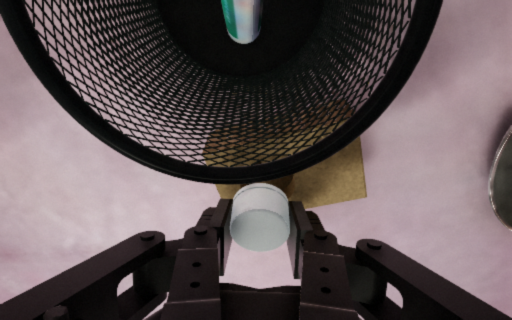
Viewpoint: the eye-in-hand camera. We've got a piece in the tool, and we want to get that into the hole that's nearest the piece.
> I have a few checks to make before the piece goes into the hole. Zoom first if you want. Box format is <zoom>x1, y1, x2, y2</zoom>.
<zoom>200, 160, 330, 290</zoom>
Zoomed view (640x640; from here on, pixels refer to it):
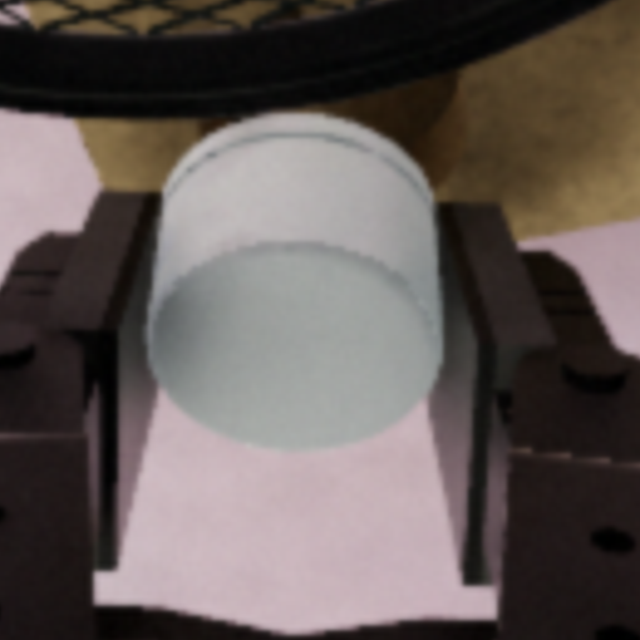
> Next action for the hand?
Swing the piece's rear end 2.1° toward the camera, pivoting on its leading end. Move the piece 4 mm right and 6 mm toward the camera. Then guide it straight in.
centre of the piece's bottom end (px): (297, 221)
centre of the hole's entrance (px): (333, 121)
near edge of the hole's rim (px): (336, 5)
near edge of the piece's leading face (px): (299, 111)
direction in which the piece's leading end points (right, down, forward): [0.03, -0.55, 0.84]
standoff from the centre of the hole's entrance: 11 mm
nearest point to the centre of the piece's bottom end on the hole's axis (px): (333, 180)
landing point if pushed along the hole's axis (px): (299, 161)
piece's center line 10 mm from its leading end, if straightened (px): (295, 285)
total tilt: 2.1°
